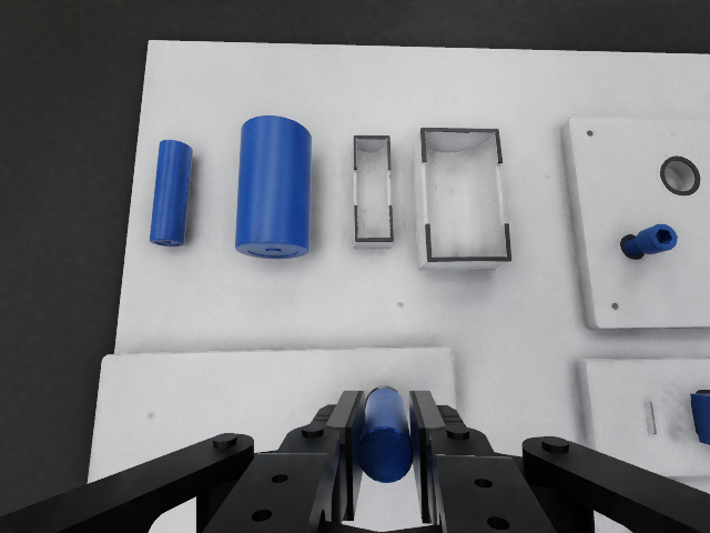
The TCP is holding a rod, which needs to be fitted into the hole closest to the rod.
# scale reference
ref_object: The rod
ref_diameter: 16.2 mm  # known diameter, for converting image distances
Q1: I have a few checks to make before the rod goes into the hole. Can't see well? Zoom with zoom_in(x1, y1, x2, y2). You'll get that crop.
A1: zoom_in(330, 360, 450, 480)
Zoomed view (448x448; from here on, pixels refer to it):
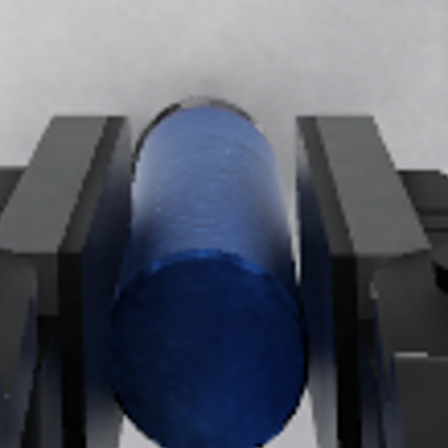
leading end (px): [208, 175]
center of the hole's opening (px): [203, 176]
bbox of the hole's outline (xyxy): [130, 98, 276, 255]
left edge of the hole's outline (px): [129, 176]
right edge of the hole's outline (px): [277, 175]
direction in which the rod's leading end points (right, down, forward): [0.09, 0.10, 0.99]

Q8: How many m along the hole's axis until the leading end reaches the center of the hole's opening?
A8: Unclear from nearly end-on: probably 0.0000 to 0.0080 m. A look from the side would help.
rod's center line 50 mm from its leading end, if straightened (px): [291, 289]
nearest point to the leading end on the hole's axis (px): [207, 182]
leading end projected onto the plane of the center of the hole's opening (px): [204, 169]

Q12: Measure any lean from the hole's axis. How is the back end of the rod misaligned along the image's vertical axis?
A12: Tilted down

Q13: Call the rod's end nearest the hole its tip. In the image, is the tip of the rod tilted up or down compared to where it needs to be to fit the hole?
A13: up

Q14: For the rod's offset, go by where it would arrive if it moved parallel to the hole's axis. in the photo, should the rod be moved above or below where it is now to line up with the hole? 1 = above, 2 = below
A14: 2

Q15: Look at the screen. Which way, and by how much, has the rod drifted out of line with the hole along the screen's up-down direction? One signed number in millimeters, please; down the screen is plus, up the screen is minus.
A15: -0.7 mm

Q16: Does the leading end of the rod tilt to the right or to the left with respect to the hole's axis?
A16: right

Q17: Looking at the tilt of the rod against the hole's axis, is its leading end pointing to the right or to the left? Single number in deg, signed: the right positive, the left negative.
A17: 8
